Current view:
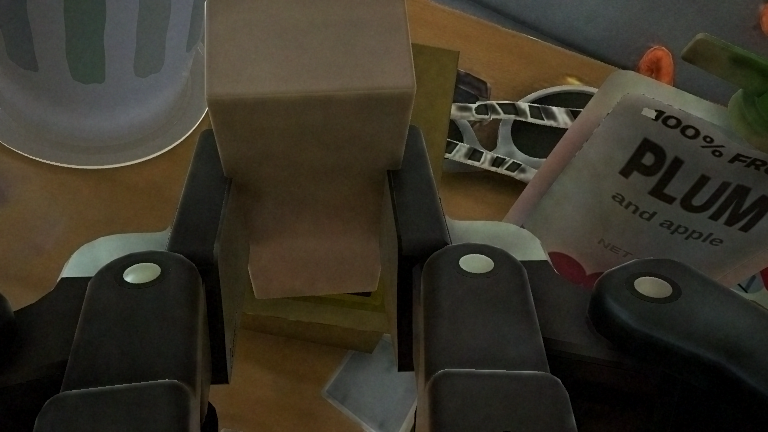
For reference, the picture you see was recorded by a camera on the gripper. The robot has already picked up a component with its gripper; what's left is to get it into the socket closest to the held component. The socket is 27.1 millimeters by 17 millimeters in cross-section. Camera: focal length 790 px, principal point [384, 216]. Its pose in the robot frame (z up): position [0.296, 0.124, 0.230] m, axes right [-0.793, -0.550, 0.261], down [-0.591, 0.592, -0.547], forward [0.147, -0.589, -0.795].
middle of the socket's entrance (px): [328, 259]
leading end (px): [314, 262]
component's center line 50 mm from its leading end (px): [311, 144]
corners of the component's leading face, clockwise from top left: [253, 233], [371, 226], [377, 292], [255, 300]

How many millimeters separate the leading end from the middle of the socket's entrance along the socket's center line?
Unclear from nearly end-on: probably 14 to 33 mm. A look from the side would settle it.
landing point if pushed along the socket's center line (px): [314, 261]
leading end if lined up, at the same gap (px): [329, 260]

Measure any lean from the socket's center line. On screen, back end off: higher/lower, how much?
Higher, 21°

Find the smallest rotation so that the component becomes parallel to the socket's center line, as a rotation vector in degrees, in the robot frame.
[-16, -13, 4]

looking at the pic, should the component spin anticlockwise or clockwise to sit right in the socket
clockwise

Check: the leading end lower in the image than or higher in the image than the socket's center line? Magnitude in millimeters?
lower, 0.5 mm

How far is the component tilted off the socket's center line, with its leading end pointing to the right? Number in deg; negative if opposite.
1

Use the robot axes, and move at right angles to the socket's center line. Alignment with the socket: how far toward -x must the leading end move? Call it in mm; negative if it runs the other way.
2.1

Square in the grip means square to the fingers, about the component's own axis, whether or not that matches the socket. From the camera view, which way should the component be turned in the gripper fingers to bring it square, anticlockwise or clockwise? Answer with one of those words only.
clockwise

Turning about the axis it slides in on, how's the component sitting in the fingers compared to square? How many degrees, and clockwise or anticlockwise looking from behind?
2 degrees anticlockwise
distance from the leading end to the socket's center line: 3.1 mm
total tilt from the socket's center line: 21 degrees
